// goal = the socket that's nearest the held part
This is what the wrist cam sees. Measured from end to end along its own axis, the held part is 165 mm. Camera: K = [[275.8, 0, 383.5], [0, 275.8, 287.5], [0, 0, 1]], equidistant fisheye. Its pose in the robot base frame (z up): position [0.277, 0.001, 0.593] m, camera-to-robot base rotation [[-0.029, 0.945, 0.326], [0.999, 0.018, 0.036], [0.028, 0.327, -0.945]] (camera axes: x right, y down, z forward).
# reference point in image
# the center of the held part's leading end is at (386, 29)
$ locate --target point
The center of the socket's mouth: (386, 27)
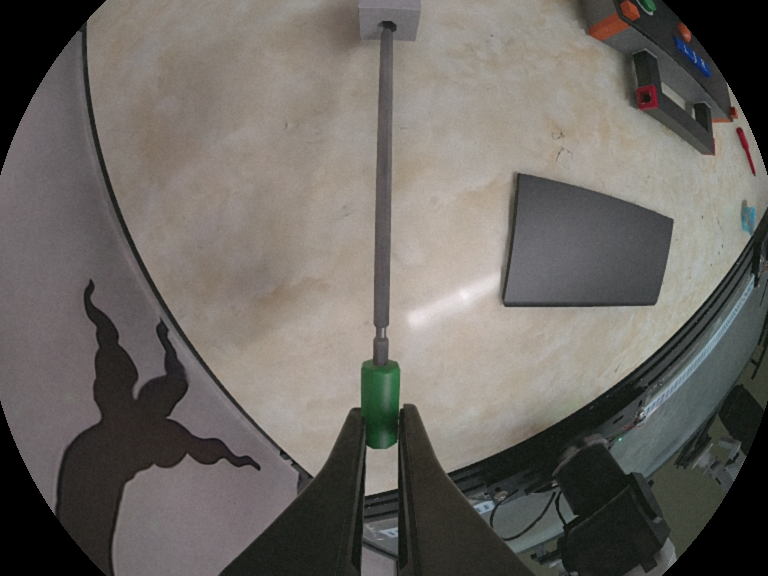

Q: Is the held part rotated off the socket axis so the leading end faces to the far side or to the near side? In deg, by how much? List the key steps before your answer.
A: If it were straight, the held part would be seen about 41° from end-on
It's seen about 41° from end-on
Its rear end leans 41 - 41 = 0°
So: 0 degrees
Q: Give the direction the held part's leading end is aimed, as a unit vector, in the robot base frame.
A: [-0.97, 0.00, -0.25]
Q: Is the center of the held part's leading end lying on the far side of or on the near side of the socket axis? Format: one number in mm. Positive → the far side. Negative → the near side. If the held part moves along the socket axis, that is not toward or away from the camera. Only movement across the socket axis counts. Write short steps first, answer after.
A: Leading end at (386, 29), socket at (386, 27)
Gap along the axis ≈ 3.6 mm
Pushed straight in, it lands at (387, 24)
Its miss has a component of 2.8 px to the near side
Scale that way ≈ 1.53 px/mm
Offset = 2.8 / 1.53 = 1.8 mm
So: -1.8
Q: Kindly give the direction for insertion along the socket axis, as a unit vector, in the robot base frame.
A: [-0.97, 0.00, -0.24]
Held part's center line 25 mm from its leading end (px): (386, 68)
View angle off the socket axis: 41 degrees
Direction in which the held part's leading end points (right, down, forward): [0.02, -1.00, -0.08]
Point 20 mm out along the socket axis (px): (385, 56)
